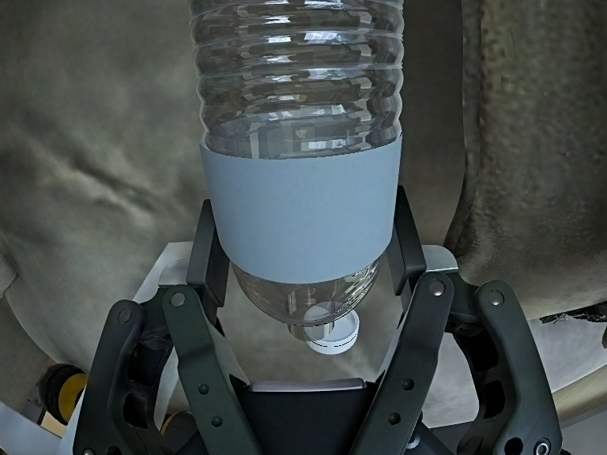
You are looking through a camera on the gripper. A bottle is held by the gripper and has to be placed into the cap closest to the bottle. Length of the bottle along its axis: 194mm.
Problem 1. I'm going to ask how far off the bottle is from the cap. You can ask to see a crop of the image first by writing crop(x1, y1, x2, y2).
crop(190, 150, 430, 390)
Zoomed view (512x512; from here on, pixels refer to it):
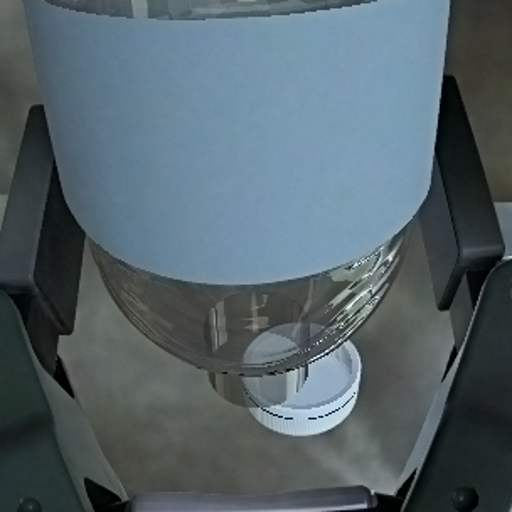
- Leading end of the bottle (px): x=258, y=368
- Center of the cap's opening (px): x=300, y=363
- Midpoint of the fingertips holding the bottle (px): x=245, y=100
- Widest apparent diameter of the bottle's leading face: 100 px
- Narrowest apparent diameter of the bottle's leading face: 76 px
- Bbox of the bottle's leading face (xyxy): [208, 332, 308, 408]
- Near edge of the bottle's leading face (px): x=257, y=408
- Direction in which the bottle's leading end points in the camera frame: [0.05, 0.85, 0.53]
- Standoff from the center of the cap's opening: 0.0012 m
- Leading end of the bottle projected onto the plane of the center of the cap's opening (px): x=258, y=372
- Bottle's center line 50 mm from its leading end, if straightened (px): x=248, y=189

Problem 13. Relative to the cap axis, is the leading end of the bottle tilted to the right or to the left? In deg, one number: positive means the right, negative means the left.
0

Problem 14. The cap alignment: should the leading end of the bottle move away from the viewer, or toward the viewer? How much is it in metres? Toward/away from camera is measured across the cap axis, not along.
Away, 0.0023 m

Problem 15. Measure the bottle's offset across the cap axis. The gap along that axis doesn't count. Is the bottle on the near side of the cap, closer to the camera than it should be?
Yes
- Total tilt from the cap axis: 0°
